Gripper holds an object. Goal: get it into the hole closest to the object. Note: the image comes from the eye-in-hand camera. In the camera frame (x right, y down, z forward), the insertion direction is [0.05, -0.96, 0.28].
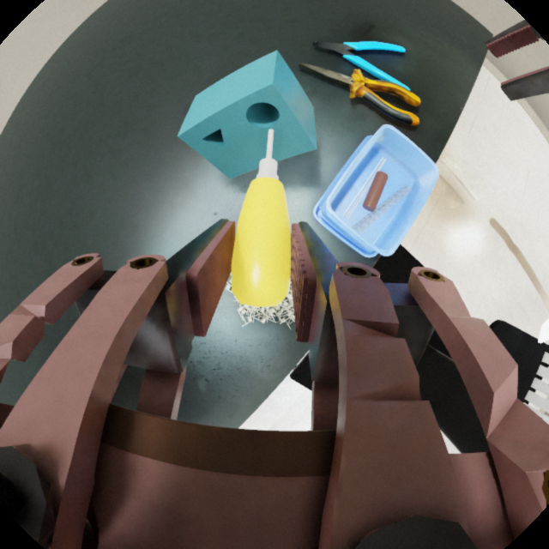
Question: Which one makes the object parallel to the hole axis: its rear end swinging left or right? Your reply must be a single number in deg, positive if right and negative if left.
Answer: -1

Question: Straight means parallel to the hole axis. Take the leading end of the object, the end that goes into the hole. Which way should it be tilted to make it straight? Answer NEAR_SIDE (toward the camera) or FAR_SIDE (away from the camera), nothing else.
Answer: FAR_SIDE

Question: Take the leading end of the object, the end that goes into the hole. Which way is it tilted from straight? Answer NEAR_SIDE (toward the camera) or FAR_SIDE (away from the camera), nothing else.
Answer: NEAR_SIDE

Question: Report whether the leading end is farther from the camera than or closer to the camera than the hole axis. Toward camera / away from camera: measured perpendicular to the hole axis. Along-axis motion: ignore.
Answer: closer

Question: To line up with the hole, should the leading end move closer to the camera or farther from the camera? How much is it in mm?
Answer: farther, 2.8 mm
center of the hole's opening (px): (262, 115)
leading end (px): (271, 130)
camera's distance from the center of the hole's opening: 16.1 cm
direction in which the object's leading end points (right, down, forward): [0.05, -0.98, 0.19]
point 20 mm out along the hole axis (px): (259, 135)
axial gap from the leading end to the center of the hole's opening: 17.6 mm
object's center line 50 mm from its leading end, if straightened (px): (264, 202)
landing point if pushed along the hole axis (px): (272, 113)
